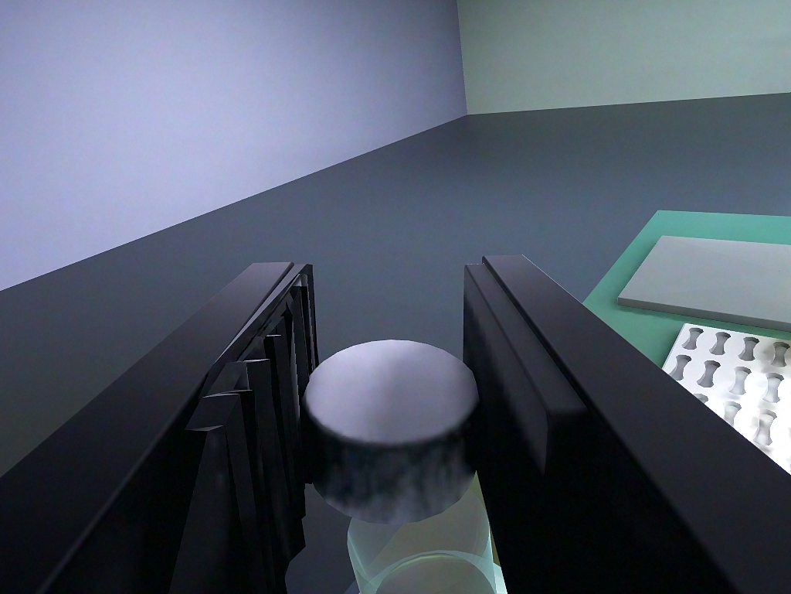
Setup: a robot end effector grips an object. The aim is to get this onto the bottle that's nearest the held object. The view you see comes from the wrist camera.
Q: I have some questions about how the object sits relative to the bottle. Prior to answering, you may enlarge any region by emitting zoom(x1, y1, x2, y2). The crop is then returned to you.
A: zoom(200, 224, 570, 594)
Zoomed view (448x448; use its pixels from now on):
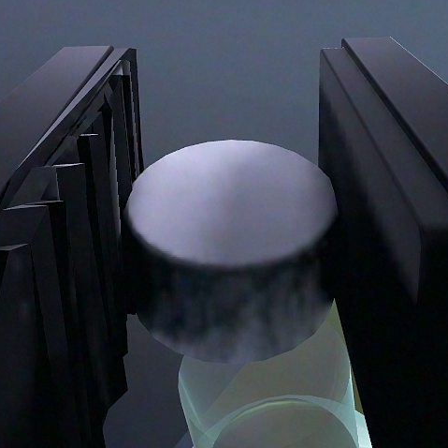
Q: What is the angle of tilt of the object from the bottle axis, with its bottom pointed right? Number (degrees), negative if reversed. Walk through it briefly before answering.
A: Bottom at (233, 285)
10 mm back along its center line: (231, 220)
If it were straight, that would be at (219, 220)
The difference has a component of 11.8 px right
At about 8.55 px/mm, that's 11.8 / 8.55 = 1.4 mm
Its rear end leans asin(1.4 / 10) = 8° that way, so its bottom points left
Final answer: -8
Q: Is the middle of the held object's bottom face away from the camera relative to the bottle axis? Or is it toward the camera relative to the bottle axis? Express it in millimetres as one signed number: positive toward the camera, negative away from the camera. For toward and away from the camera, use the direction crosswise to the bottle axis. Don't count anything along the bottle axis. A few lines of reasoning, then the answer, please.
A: Bottom at (233, 285), bottle at (262, 366)
Gap along the axis ≈ 11.4 mm
Pushed straight on, it lands at (246, 349)
Its miss has a component of 20.3 px away from the camera
Scale that way ≈ 6.33 px/mm
Offset = 20.3 / 6.33 = 3.2 mm
Final answer: -3.2
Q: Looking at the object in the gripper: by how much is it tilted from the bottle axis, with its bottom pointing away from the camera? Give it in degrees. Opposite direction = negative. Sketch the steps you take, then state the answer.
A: If it were straight, the object would be seen about 47° from end-on
It's seen about 46° from end-on
Its rear end leans 47 - 46 = 1° toward the camera, so its bottom points away from the camera
Final answer: 1
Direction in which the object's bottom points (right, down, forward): [0.01, 0.90, 0.44]
